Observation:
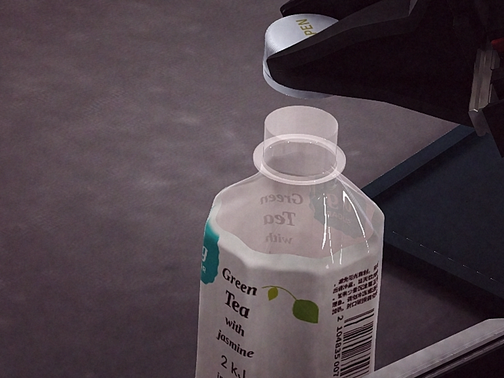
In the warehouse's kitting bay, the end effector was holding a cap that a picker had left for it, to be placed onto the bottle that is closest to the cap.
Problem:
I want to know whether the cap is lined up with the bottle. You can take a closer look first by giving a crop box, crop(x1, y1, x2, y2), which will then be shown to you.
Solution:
crop(220, 0, 380, 160)
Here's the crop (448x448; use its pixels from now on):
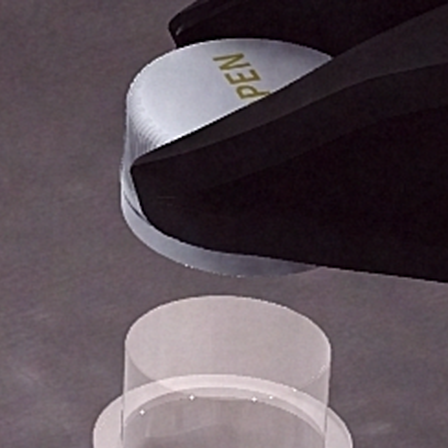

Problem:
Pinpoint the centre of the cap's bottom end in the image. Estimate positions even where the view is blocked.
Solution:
[247, 208]

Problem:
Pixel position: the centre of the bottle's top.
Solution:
[228, 345]

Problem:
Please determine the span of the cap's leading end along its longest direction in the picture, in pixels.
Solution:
252

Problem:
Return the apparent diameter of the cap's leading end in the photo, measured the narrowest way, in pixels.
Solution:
135

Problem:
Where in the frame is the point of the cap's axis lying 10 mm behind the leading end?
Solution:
[252, 136]

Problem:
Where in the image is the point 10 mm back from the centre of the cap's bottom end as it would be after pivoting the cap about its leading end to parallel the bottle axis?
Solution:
[252, 134]

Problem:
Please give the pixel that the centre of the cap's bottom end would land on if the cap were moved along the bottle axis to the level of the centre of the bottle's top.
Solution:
[240, 316]

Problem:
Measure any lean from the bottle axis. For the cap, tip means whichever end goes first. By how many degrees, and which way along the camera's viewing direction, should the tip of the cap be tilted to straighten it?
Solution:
3.1° toward the camera

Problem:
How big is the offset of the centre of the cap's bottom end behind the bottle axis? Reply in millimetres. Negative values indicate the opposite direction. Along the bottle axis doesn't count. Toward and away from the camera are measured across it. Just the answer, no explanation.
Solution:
7

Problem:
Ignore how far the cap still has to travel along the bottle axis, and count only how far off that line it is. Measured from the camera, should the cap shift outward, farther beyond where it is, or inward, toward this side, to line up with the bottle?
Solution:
Inward
